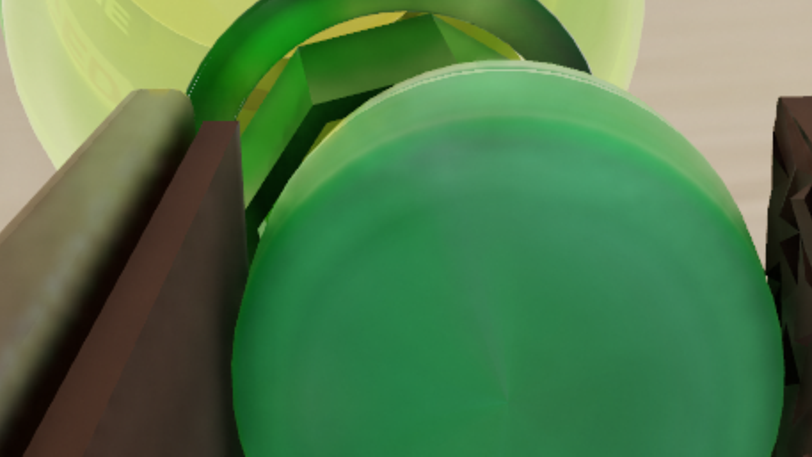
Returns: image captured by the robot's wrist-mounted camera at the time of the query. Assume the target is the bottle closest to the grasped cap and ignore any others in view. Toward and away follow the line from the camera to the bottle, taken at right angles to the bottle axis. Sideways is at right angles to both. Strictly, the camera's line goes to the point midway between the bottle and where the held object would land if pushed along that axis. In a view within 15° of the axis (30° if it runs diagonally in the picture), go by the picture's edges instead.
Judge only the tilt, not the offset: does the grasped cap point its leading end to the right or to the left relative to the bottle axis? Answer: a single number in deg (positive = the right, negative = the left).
9

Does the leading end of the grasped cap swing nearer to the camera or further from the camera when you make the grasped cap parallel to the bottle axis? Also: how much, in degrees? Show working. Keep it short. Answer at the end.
Leading end at (504, 289)
10 mm back along its center line: (506, 358)
If it were straight, that would be at (542, 372)
The difference has a component of 25.2 px nearer to the camera
At about 15.46 px/mm, that's 25.2 / 15.46 = 1.6 mm
Its rear end leans asin(1.6 / 10) = 9° that way, so its leading end points further from the camera
Answer: nearer, 9°
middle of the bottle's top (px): (425, 245)
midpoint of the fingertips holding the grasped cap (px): (504, 303)
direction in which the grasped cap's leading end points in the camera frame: [0.01, -0.24, 0.97]
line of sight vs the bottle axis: 28°
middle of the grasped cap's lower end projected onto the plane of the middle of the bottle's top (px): (481, 239)
